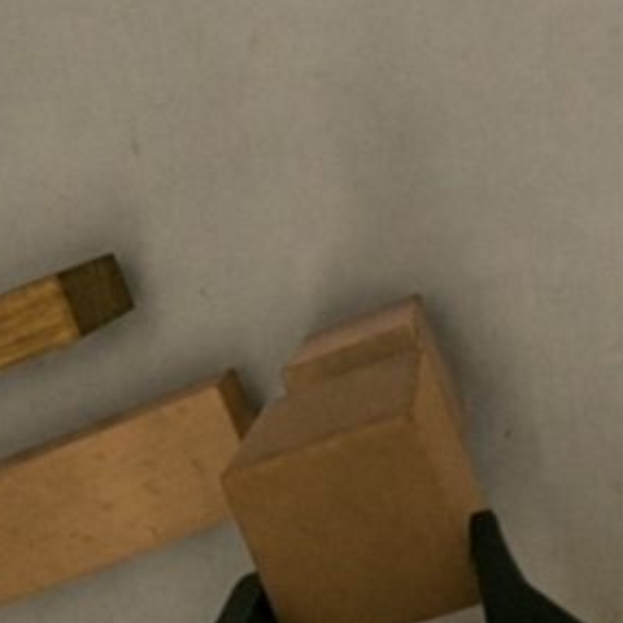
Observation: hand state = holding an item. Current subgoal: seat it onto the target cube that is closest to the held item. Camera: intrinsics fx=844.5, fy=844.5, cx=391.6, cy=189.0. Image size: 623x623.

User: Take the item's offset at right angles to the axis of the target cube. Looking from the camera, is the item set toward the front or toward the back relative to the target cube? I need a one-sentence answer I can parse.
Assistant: It is set toward the front.

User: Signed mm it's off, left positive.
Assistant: -2.6 mm

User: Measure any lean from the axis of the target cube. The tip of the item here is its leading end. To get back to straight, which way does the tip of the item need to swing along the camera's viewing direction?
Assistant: Away from the camera
